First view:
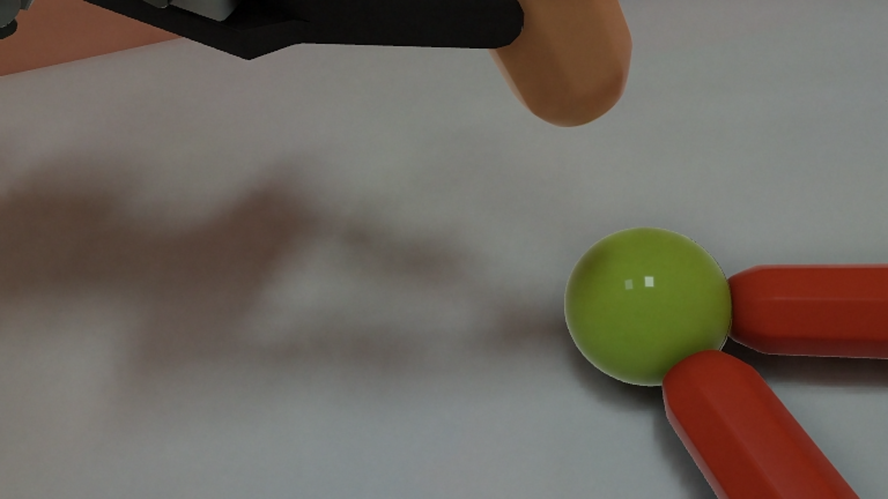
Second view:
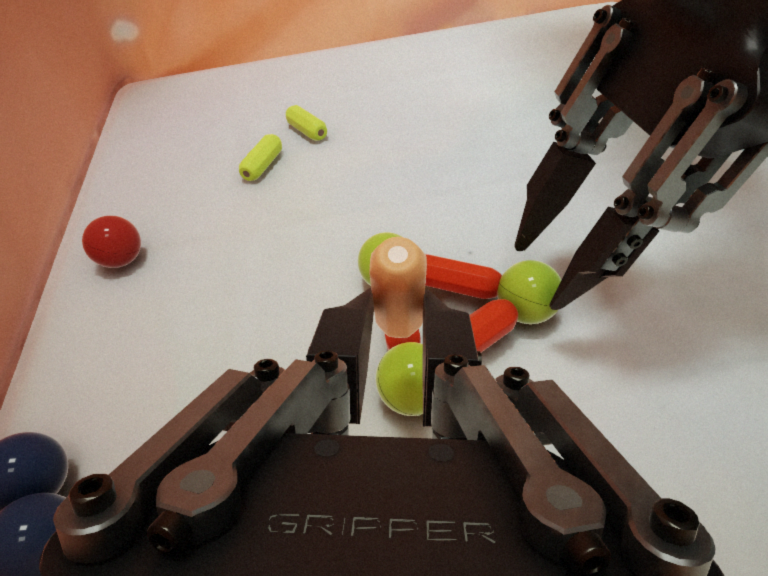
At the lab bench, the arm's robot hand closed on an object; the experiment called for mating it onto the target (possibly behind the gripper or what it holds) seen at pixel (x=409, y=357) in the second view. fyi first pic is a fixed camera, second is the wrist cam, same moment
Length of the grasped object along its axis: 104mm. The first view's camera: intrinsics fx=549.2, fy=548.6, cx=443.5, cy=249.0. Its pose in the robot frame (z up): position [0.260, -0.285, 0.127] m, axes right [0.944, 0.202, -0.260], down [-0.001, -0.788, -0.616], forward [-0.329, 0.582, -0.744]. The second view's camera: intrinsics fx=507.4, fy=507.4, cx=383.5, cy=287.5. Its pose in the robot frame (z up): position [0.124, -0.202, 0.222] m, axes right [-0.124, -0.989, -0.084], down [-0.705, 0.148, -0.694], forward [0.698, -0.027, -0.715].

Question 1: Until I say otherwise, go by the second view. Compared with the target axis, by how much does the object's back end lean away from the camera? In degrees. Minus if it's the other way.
-17
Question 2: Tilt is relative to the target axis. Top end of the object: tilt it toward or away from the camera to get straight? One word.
away
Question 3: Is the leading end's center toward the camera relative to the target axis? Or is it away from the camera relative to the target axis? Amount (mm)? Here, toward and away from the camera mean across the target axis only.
toward, 2.0 mm
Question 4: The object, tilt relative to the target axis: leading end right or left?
left
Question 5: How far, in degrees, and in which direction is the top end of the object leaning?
2° to the right
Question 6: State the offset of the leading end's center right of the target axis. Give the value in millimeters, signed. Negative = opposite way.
-3.9
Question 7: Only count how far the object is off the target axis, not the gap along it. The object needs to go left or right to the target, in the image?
Right
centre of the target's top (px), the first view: (645, 258)
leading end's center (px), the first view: (636, 206)
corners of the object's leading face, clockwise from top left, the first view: (565, 210), (651, 149), (721, 201), (618, 270)
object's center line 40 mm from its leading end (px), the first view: (551, 28)
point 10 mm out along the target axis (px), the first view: (645, 225)
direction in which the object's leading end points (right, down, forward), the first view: [0.52, 0.59, 0.62]
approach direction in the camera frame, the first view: [0.26, 0.62, 0.74]
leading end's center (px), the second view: (400, 346)
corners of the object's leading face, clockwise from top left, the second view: (366, 345), (401, 316), (433, 348), (398, 379)
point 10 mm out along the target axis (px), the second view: (408, 343)
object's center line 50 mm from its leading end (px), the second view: (398, 295)
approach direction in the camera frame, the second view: [0.08, 0.69, 0.72]
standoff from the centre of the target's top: 10.7 mm
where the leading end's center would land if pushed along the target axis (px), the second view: (401, 361)
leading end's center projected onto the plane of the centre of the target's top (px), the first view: (636, 242)
